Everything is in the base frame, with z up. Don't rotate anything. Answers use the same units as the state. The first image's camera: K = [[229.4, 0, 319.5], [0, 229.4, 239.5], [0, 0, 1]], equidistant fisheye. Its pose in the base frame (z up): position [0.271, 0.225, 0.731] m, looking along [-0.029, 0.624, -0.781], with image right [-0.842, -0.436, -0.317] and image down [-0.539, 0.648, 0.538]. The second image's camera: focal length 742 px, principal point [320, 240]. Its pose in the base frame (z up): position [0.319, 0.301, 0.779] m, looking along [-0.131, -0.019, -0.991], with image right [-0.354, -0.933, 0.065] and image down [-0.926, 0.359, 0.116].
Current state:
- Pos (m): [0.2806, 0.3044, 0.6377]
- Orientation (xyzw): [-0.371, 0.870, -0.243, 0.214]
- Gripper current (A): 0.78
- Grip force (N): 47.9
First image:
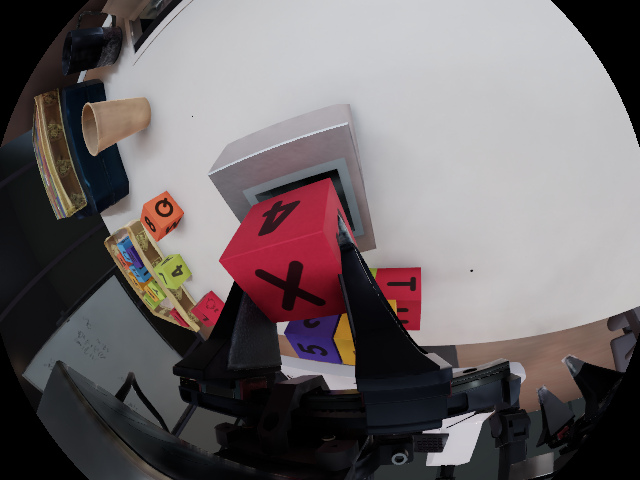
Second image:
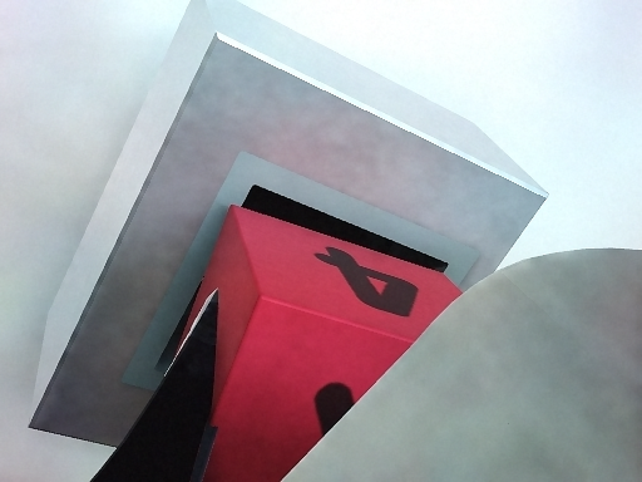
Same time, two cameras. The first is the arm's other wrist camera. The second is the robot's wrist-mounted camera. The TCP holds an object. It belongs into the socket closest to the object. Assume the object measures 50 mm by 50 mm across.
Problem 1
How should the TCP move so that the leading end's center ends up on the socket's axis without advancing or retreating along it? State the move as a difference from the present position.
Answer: [-0.0006, -0.0023, -0.0003]
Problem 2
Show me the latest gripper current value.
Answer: 0.78 A
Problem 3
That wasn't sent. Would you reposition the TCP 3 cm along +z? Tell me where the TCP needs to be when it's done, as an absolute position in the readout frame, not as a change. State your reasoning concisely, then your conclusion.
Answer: Now at [0.2806, 0.3044, 0.6377]
Move by [0.0000, 0.0000, 0.0300]
x: 0.2806 + 0.0000 = 0.2806
y: 0.3044 + 0.0000 = 0.3044
z: 0.6377 + 0.0300 = 0.6677
Final answer: [0.2806, 0.3044, 0.6677]
